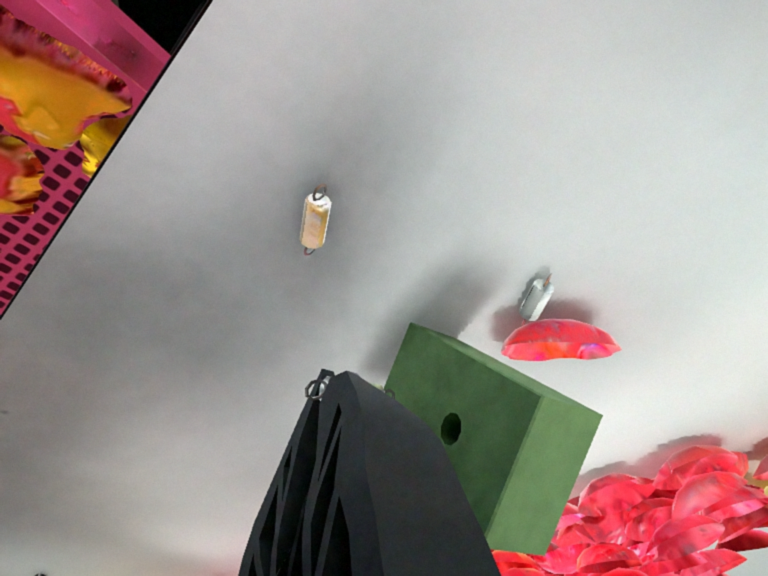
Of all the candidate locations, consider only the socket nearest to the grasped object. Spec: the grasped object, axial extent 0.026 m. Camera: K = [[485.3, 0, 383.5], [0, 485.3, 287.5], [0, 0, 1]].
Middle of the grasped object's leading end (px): [394, 400]
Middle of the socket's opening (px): [450, 428]
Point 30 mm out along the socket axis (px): [363, 406]
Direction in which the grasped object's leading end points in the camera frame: [0.82, 0.23, 0.53]
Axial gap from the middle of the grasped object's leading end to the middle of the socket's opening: 25 mm
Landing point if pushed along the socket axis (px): [466, 419]
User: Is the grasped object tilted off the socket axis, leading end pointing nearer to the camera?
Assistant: No
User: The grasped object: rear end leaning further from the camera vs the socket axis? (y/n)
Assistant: No
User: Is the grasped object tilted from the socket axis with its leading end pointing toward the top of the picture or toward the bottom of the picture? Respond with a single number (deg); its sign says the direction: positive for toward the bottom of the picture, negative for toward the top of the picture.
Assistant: -6
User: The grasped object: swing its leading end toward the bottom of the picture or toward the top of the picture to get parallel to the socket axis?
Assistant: Down
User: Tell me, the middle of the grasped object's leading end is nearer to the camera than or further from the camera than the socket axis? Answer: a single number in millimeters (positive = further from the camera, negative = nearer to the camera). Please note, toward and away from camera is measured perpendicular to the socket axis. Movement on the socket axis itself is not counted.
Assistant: -6
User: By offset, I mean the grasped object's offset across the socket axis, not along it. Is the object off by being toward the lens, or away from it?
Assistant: Toward the lens, 6 mm.
